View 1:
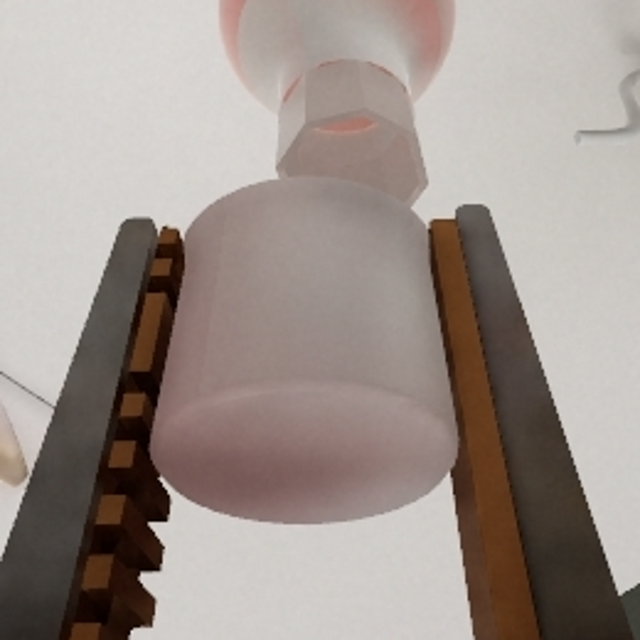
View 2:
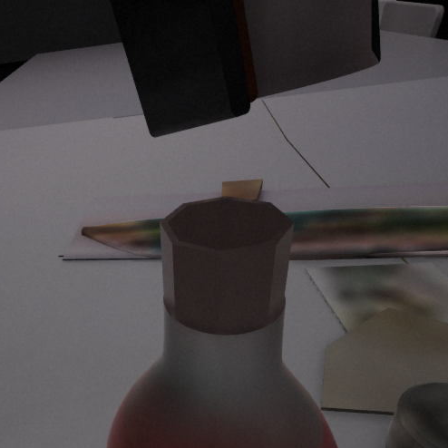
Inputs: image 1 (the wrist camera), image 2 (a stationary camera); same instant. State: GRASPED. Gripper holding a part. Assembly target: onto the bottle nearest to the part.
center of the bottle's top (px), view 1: x=352, y=175
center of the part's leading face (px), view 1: x=308, y=265
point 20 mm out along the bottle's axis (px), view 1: x=362, y=265
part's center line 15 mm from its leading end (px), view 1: x=306, y=388
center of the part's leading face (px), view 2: x=266, y=88
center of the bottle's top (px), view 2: x=224, y=222
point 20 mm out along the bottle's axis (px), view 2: x=228, y=111
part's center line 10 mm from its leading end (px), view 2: x=260, y=19
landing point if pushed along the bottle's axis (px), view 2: x=256, y=212
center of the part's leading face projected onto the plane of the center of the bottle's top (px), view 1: x=308, y=165
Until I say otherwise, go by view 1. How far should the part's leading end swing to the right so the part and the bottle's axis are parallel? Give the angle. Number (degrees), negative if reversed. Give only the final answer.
-1
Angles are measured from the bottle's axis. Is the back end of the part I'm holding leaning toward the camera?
No.
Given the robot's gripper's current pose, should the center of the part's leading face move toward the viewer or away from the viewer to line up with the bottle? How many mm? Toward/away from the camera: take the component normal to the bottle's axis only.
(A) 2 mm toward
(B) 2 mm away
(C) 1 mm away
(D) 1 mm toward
B
